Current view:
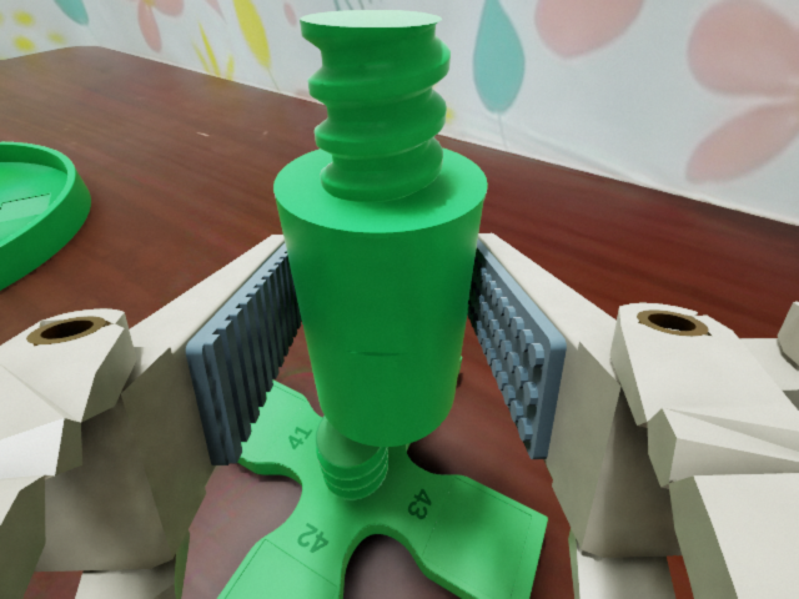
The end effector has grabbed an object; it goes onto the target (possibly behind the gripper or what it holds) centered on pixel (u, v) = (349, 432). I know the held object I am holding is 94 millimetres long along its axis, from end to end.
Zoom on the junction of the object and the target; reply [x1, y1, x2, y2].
[200, 120, 570, 490]
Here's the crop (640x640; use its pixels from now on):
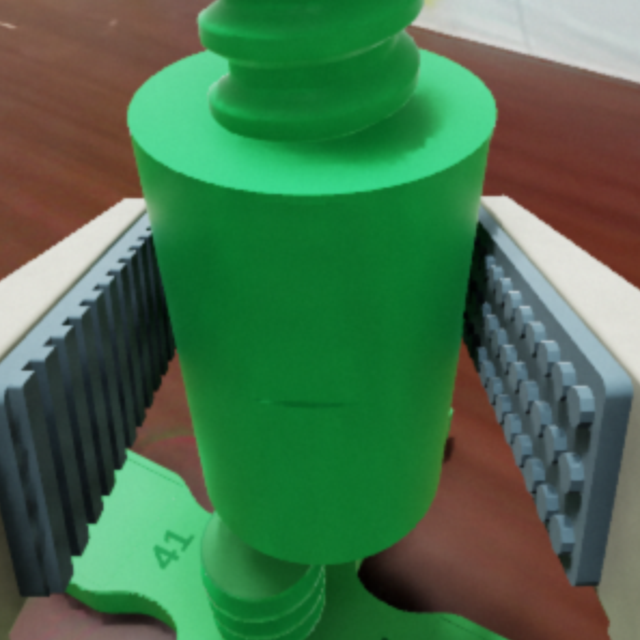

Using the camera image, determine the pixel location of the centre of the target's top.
x=258, y=540

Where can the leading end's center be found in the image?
x=323, y=455

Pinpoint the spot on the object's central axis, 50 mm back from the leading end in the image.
x=316, y=221

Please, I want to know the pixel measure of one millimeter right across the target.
5.5

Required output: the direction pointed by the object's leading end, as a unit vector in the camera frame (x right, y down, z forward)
[0.00, 0.76, 0.66]

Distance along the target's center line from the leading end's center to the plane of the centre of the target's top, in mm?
14 mm

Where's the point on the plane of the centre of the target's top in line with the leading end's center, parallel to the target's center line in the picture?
x=323, y=497

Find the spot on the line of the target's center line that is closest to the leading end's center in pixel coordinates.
x=252, y=500

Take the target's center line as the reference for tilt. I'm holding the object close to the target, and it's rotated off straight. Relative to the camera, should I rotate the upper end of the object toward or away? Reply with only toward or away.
toward

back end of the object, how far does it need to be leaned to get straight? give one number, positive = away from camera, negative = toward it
-4°

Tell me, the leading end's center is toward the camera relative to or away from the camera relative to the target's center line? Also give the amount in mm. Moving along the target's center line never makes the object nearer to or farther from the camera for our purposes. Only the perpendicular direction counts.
away, 7 mm

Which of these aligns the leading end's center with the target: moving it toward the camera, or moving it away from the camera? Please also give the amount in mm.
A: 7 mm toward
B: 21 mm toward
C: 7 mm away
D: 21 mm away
A
